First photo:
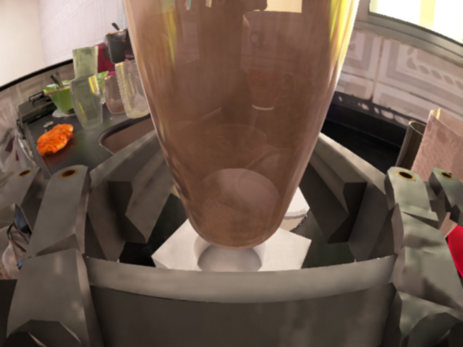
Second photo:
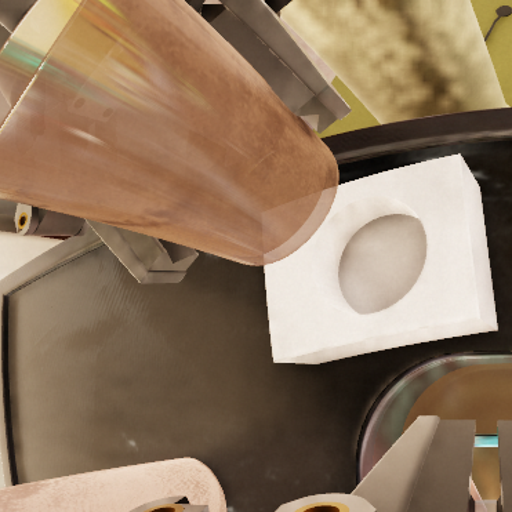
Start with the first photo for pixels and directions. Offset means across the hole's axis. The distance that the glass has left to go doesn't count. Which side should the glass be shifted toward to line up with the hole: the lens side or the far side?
the far side

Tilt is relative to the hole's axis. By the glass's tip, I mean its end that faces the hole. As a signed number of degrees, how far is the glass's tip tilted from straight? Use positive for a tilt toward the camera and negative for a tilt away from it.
-9°

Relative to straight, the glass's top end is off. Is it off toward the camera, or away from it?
toward

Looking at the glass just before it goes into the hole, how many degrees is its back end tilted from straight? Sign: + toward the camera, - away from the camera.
+9°

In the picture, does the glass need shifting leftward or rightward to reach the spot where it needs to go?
It needs shifting leftward.

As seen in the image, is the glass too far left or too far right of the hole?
Too far right

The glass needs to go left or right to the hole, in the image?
Left
